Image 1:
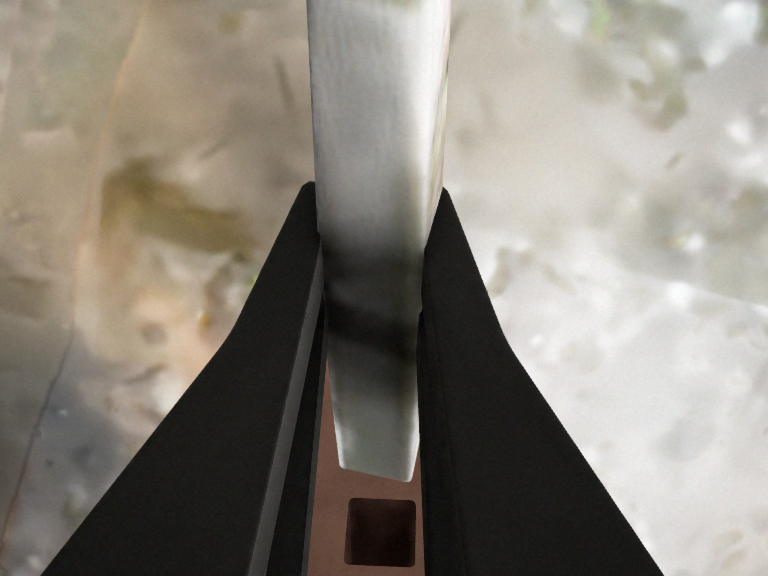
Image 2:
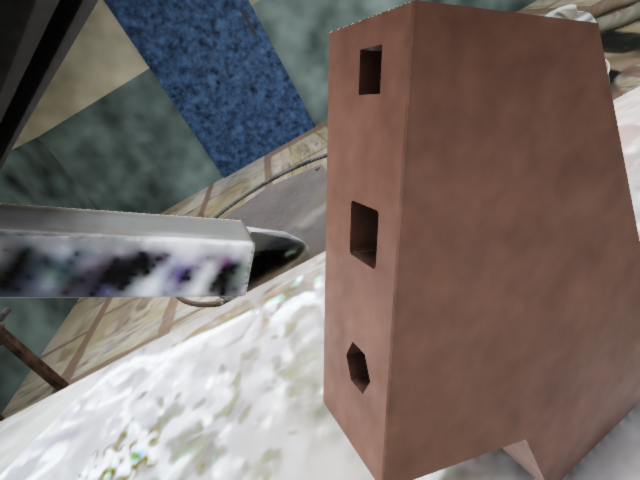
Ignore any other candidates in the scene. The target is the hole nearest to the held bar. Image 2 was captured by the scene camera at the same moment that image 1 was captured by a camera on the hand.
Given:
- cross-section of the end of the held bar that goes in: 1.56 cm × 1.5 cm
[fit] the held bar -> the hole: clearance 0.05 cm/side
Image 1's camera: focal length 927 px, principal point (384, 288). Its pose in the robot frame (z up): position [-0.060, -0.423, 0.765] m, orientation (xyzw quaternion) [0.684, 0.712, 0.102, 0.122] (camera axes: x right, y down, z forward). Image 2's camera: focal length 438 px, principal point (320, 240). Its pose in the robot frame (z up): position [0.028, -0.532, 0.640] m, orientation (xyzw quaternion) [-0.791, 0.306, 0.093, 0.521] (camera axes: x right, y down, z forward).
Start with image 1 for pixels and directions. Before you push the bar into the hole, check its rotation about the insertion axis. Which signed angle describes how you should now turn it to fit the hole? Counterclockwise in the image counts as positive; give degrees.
+10°
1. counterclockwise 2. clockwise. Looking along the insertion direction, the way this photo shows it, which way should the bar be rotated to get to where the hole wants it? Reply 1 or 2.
1
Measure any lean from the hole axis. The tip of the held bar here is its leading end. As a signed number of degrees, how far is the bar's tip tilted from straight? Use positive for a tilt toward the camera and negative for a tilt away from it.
-9°
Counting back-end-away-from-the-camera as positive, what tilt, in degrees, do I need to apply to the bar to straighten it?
9 degrees
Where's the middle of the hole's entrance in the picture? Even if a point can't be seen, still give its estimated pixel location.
(380, 531)
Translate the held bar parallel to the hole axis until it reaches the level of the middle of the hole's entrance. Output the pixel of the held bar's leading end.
(381, 519)
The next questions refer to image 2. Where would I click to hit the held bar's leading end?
(245, 257)
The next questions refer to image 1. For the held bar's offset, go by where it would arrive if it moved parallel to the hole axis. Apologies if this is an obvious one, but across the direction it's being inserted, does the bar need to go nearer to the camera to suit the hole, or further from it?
nearer
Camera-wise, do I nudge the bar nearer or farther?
nearer
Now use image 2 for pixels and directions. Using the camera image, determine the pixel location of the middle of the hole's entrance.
(363, 233)
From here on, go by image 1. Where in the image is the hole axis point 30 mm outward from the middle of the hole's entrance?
(382, 465)
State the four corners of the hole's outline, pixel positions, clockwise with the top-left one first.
(348, 497), (416, 500), (415, 567), (343, 564)
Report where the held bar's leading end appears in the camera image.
(382, 442)
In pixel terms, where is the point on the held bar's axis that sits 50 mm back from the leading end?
(382, 319)
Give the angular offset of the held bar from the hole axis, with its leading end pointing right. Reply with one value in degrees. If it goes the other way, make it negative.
1
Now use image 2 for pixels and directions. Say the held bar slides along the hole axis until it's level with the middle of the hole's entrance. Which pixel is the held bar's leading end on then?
(362, 244)
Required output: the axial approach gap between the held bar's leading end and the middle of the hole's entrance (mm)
34.2 mm
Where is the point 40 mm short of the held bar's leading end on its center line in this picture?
(66, 252)
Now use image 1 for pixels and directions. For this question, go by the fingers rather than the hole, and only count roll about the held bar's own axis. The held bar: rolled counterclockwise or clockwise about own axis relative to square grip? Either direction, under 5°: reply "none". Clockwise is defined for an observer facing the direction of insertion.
clockwise
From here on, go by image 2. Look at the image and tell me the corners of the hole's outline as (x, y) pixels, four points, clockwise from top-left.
(351, 200), (378, 211), (375, 270), (349, 253)
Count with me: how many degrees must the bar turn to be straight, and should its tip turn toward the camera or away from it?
3 degrees, toward the camera.
